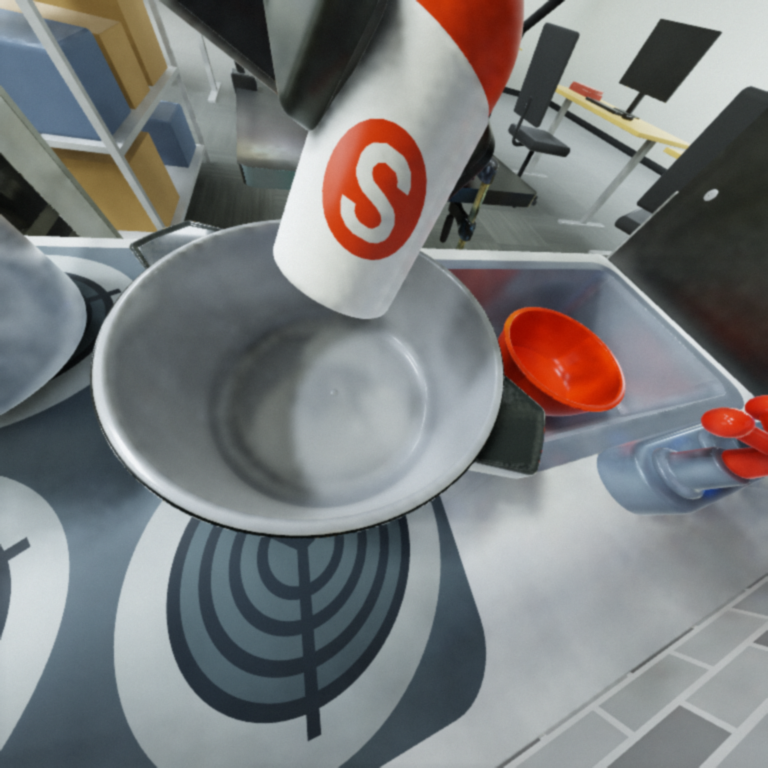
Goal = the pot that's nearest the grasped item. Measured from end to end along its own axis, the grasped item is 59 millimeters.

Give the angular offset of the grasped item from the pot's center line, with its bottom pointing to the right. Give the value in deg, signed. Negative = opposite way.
-22
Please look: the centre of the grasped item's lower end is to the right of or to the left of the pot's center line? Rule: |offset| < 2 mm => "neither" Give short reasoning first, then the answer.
Bottom at [334, 284], pot at [333, 318]
Gap along the axis ≈ 12.6 mm
Pushed straight in, it lands at [334, 315]
Its miss has a component of 1.0 px to the right
Scale that way ≈ 3.01 px/mm
Offset = 1.0 / 3.01 = 0.3 mm
Answer: neither
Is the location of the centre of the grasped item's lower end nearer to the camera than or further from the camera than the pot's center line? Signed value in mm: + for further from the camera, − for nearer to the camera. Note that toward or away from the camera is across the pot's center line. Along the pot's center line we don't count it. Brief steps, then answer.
Bottom at [334, 284], pot at [333, 318]
Gap along the axis ≈ 12.6 mm
Pushed straight in, it lands at [334, 315]
Its miss has a component of 3.5 px further from the camera
Scale that way ≈ 2.16 px/mm
Offset = 3.5 / 2.16 = 1.6 mm
Answer: 1.6
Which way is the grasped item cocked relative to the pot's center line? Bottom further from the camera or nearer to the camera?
Nearer
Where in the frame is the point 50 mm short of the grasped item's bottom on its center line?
[445, 25]
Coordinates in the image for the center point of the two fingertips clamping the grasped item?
[407, 143]
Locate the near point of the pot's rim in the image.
[334, 519]
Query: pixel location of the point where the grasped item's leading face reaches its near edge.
[340, 316]
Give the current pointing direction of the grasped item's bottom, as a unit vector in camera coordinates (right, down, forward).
[-0.51, 0.64, 0.58]
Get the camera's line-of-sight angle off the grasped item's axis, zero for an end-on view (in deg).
68°
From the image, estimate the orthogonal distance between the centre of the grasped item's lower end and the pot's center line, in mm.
1.6 mm
